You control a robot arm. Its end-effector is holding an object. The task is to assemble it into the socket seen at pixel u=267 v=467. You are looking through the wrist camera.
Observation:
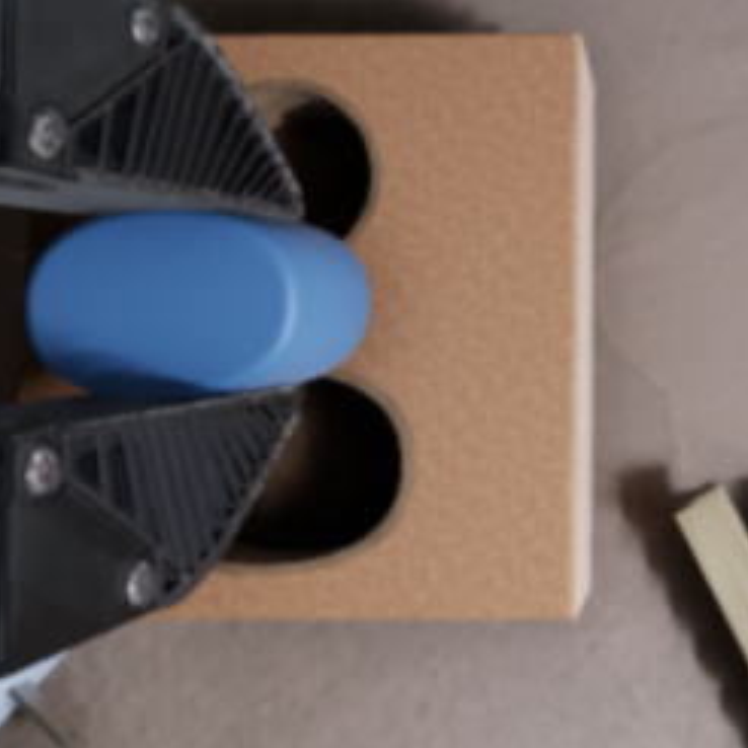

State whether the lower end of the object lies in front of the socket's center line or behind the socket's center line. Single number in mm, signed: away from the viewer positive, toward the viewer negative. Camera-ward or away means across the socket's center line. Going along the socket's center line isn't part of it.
+5.0
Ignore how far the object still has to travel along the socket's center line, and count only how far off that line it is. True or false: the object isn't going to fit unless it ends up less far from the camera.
True
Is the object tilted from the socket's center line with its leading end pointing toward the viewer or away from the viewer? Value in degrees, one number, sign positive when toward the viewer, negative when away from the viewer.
+1
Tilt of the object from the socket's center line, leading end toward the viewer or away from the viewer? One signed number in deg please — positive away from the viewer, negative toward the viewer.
-1
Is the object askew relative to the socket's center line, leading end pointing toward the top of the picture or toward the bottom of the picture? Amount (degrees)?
Up, 5 degrees
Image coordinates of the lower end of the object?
(246, 303)
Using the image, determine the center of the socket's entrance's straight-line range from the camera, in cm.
21.9 cm
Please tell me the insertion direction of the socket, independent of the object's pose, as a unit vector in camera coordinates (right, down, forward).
[0.02, 0.14, 0.99]
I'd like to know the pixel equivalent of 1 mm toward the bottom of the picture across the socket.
6.1
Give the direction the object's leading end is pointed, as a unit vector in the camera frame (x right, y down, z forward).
[0.04, 0.05, 1.00]
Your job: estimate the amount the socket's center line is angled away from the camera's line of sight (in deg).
18 degrees
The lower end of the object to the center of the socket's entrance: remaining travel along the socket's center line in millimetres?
4.8 mm
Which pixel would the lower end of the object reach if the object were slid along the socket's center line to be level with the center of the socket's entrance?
(255, 305)
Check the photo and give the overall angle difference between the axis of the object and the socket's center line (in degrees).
5 degrees
